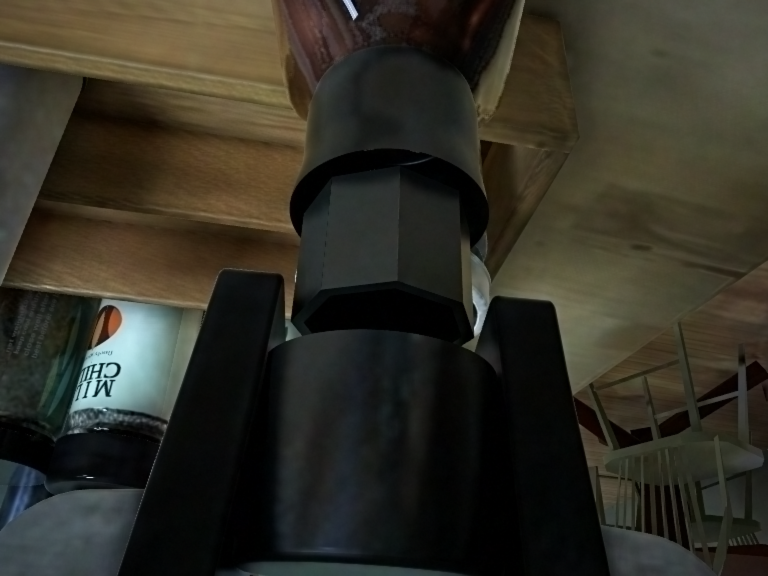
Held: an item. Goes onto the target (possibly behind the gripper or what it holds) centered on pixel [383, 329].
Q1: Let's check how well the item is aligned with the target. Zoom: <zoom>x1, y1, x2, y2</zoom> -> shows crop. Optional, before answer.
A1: <zoom>150, 140, 580, 570</zoom>
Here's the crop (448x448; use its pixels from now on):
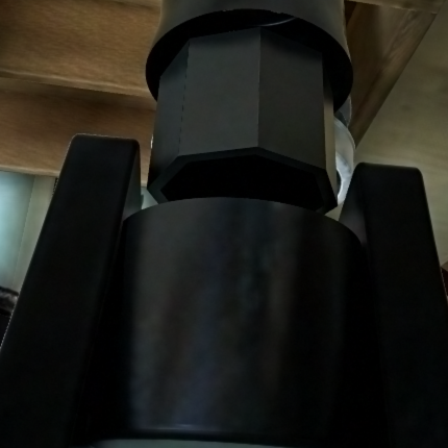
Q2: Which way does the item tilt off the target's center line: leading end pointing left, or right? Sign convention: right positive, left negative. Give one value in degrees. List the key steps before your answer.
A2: Leading end at (238, 248)
10 mm back along its center line: (232, 343)
If it were straight, that would be at (234, 342)
The difference has a component of 2.2 px left
At about 10.09 px/mm, that's 2.2 / 10.09 = 0.2 mm
Its rear end leans asin(0.2 / 10) = 1° that way, so its leading end points right
Final answer: 1
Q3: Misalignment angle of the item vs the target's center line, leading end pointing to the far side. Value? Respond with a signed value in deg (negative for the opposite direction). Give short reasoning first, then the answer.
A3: Leading end at (238, 248)
10 mm back along its center line: (232, 343)
If it were straight, that would be at (234, 342)
The difference has a component of 1.7 px to the far side
At about 2.88 px/mm, that's 1.7 / 2.88 = 0.6 mm
Its rear end leans asin(0.6 / 10) = 3° that way, so its leading end points to the near side
Final answer: -3
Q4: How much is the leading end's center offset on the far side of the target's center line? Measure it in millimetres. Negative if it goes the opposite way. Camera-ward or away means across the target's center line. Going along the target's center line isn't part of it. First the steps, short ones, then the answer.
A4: Leading end at (238, 248), target at (243, 197)
Gap along the axis ≈ 6.5 mm
Pushed straight on, it lands at (240, 195)
Its miss has a component of 2.4 px to the near side
Scale that way ≈ 4.22 px/mm
Offset = 2.4 / 4.22 = 0.6 mm
Final answer: -0.6
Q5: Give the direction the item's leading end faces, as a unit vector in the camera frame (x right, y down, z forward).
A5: [0.06, -0.88, 0.47]
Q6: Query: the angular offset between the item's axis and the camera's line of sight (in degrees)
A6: 70°
